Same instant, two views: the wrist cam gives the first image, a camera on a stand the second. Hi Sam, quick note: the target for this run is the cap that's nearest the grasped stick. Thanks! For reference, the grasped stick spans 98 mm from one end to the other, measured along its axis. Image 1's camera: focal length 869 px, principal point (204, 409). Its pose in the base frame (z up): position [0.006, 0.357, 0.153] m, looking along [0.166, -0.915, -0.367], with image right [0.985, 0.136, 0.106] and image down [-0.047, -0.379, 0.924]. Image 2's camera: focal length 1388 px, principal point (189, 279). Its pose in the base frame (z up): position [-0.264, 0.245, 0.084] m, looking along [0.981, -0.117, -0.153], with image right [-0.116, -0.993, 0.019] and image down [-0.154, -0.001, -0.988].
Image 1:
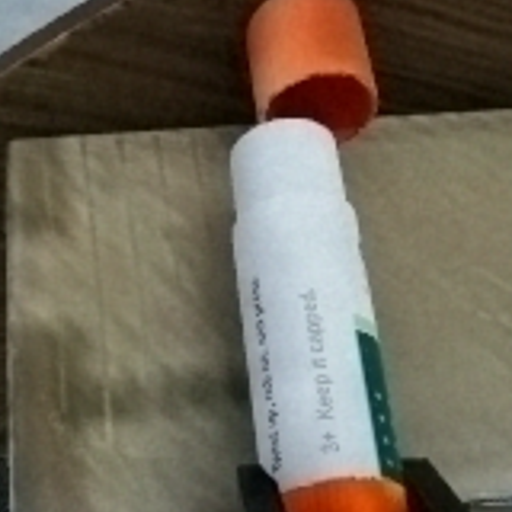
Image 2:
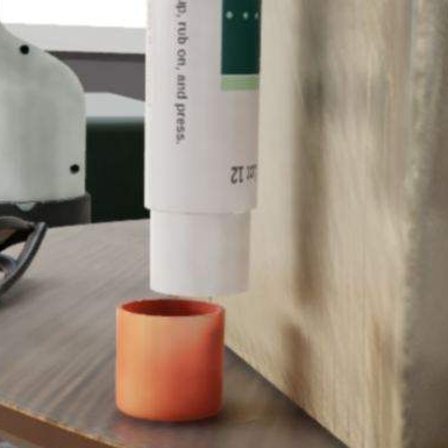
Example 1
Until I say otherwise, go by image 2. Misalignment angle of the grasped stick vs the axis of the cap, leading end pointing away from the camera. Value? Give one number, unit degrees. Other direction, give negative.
1

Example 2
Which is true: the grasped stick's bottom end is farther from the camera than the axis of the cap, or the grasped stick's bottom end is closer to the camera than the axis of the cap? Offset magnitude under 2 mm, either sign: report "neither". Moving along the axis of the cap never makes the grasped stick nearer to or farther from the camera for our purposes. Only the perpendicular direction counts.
Closer

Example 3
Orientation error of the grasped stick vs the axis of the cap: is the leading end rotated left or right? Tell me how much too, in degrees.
0°

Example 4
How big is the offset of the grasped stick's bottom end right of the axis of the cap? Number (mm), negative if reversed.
7

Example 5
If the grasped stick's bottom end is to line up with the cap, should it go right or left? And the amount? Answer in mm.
Left, 7 mm

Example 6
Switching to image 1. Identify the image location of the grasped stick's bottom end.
(282, 154)

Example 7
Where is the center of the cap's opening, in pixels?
(318, 114)

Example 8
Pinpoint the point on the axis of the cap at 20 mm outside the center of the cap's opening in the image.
(332, 189)

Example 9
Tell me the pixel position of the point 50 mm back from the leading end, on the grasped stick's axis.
(313, 357)

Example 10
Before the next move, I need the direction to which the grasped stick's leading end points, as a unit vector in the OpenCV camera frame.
[-0.09, -0.92, 0.38]

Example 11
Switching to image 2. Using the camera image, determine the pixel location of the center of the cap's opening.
(170, 307)

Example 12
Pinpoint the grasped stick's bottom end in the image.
(199, 287)

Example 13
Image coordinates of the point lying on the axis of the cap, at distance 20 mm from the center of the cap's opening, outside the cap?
(172, 225)

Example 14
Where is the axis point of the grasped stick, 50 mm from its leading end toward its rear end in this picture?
(202, 74)

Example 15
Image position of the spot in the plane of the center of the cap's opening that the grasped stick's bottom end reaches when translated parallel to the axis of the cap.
(199, 313)

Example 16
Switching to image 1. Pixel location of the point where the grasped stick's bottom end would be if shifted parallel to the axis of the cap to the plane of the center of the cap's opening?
(278, 132)

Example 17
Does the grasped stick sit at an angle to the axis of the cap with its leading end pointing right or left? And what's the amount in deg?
Right, 1°

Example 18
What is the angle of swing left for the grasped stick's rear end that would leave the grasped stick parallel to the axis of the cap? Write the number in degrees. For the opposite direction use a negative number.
-1
